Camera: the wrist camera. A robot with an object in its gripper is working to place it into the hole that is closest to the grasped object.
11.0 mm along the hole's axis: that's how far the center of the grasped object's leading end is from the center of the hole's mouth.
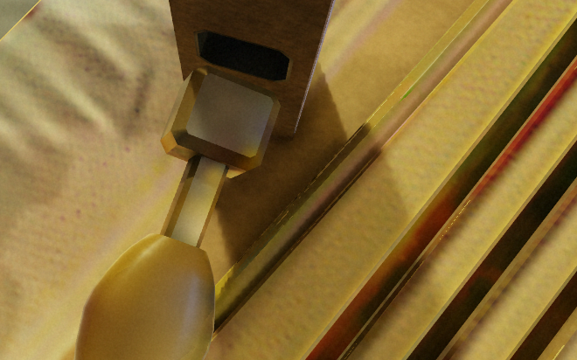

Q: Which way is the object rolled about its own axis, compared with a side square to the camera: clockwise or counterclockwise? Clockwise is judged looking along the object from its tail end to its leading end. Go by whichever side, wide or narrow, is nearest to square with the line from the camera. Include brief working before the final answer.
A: Across its leading end, its midline runs from (195, 70) to (269, 100)
Square to the camera, that would run from (193, 72) to (272, 98)
So it's rolled about 12° clockwise
=> clockwise
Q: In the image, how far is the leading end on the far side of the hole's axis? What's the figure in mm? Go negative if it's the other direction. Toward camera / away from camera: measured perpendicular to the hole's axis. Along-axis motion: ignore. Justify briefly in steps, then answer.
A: Leading end at (232, 85), hole at (242, 57)
Gap along the axis ≈ 11.0 mm
Pushed straight in, it lands at (244, 50)
Its miss has a component of 6.7 px towards the camera
Scale that way ≈ 1.41 px/mm
Offset = 6.7 / 1.41 = 4.8 mm
=> -4.8
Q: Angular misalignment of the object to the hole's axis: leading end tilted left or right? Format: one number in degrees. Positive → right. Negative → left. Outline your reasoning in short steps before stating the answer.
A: Leading end at (232, 85)
50 mm back along its center line: (176, 256)
If it were straight, that would be at (174, 255)
The difference has a component of 2.4 px right
At about 3.83 px/mm, that's 2.4 / 3.83 = 0.6 mm
Its tail end leans asin(0.6 / 50) = 1° that way, so its leading end points left
=> -1
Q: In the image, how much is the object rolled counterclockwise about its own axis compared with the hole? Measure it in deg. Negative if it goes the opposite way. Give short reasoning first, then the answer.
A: Across its leading end, its midline runs from (195, 70) to (269, 100)
Matched to the hole, that would run from (193, 74) to (272, 96)
So it's rolled about 18° clockwise
=> -18
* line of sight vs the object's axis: 70°
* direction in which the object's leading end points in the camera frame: [0.32, -0.92, 0.23]
